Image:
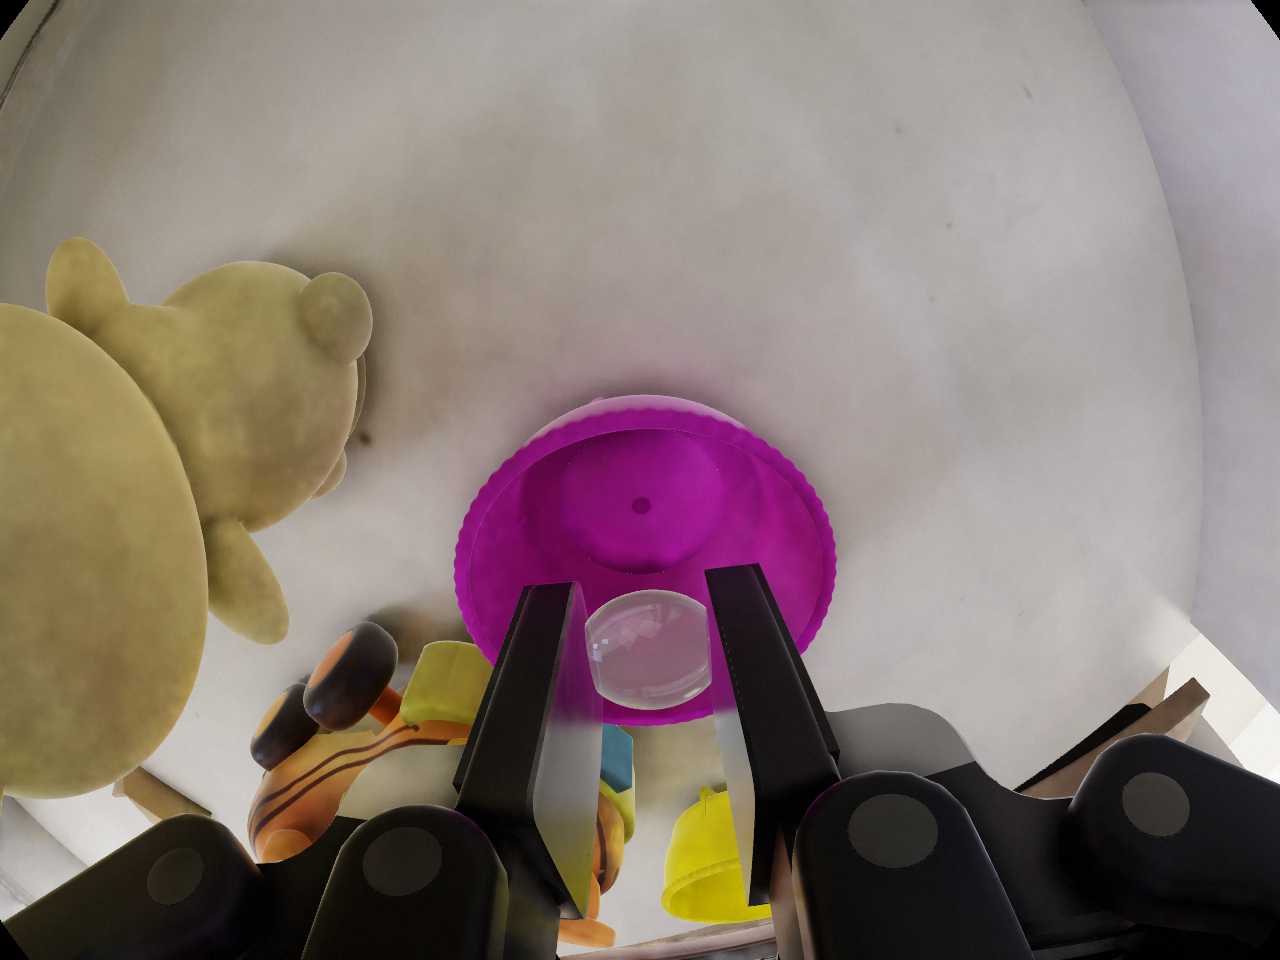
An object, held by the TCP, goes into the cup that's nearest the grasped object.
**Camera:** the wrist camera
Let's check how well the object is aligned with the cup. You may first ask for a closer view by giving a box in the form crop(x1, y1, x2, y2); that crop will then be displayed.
crop(300, 200, 980, 880)
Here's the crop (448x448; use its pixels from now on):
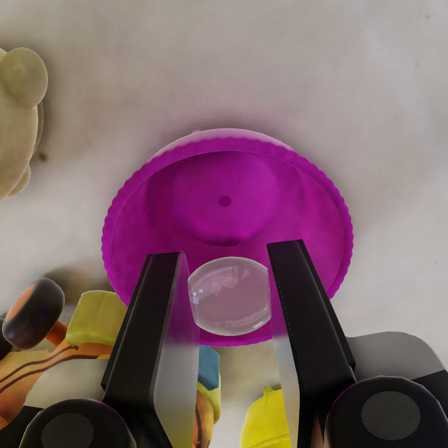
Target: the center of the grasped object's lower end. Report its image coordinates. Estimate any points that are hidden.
[231, 290]
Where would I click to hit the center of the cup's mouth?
[229, 265]
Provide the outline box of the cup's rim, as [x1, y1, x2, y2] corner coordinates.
[111, 151, 344, 342]
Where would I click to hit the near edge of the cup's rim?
[220, 151]
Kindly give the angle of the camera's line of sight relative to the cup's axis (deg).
37
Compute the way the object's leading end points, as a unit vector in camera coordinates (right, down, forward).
[0.00, -0.35, 0.94]
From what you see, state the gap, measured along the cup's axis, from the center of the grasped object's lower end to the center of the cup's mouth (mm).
8
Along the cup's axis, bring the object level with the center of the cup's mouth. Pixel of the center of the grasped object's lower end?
[229, 266]
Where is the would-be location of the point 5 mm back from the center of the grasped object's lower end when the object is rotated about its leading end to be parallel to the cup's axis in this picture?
[232, 306]
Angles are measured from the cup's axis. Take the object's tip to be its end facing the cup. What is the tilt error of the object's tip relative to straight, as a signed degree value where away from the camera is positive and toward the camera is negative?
+4°
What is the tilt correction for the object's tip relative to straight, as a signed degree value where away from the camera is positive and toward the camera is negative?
-4°
